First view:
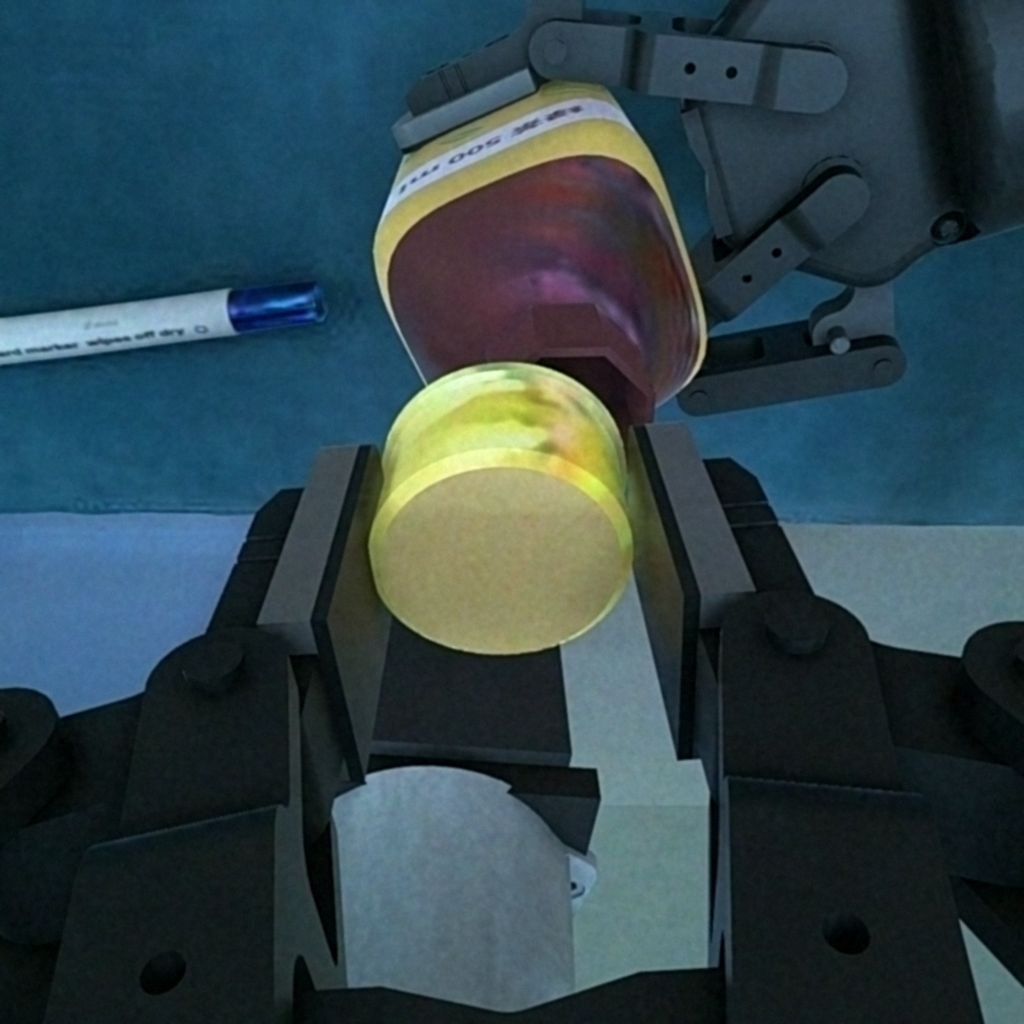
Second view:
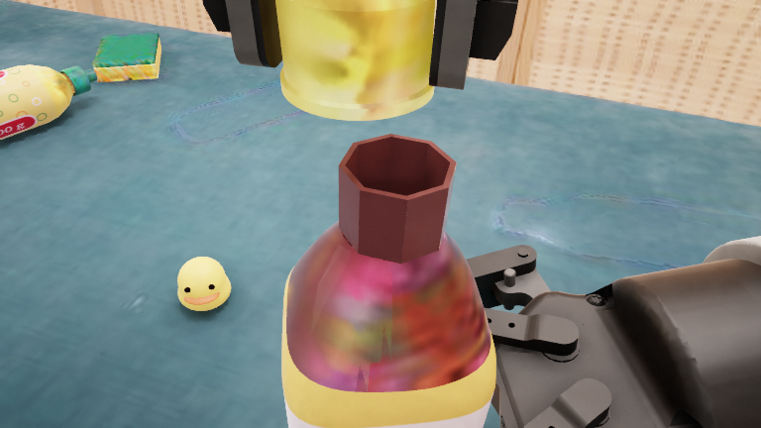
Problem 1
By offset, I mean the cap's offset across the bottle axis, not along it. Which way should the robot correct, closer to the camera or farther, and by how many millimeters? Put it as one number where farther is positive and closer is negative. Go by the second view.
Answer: -4.5 mm

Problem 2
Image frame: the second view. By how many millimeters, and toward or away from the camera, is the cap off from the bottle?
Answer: 4.5 mm away from the camera.

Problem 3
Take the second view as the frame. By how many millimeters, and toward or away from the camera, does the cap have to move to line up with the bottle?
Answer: 4.5 mm toward the camera.

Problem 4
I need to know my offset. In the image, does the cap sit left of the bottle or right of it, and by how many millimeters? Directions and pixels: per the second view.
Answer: Left of it, 9.9 mm
